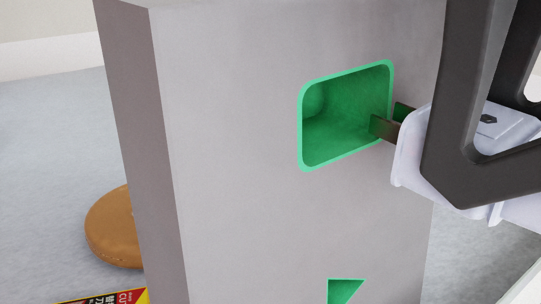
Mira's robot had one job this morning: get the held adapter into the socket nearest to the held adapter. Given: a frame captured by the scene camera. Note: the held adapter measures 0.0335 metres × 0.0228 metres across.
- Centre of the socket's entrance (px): x=348, y=114
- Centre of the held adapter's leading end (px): x=382, y=116
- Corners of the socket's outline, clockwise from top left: x=301, y=87, x=391, y=61, x=385, y=136, x=302, y=171
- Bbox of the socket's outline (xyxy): [301, 61, 391, 171]
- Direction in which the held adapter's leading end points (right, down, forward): [-0.69, -0.39, 0.60]
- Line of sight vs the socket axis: 50 degrees
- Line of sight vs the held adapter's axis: 63 degrees
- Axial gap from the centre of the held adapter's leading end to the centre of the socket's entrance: 4.2 mm
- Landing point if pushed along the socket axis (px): x=372, y=112
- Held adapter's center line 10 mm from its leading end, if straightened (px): x=408, y=126

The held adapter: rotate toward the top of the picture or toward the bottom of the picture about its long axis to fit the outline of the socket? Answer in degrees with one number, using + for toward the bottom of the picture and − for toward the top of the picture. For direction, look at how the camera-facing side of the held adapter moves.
0

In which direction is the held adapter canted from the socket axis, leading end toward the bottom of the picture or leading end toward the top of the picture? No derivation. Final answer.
Up

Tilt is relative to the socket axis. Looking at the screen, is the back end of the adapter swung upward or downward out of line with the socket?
downward

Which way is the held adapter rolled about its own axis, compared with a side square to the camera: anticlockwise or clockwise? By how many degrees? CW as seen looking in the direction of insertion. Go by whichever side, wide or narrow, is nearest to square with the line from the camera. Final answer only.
29 degrees anticlockwise

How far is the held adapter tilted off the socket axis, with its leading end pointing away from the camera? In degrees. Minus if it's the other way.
-9

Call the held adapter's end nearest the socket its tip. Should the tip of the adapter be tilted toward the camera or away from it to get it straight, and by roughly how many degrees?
Away from the camera, 9°

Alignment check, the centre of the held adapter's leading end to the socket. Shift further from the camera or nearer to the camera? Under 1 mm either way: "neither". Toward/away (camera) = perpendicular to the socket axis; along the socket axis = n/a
Nearer

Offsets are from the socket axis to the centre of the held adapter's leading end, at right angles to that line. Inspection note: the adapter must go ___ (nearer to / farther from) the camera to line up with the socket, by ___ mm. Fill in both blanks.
Nearer to, 10.7 mm
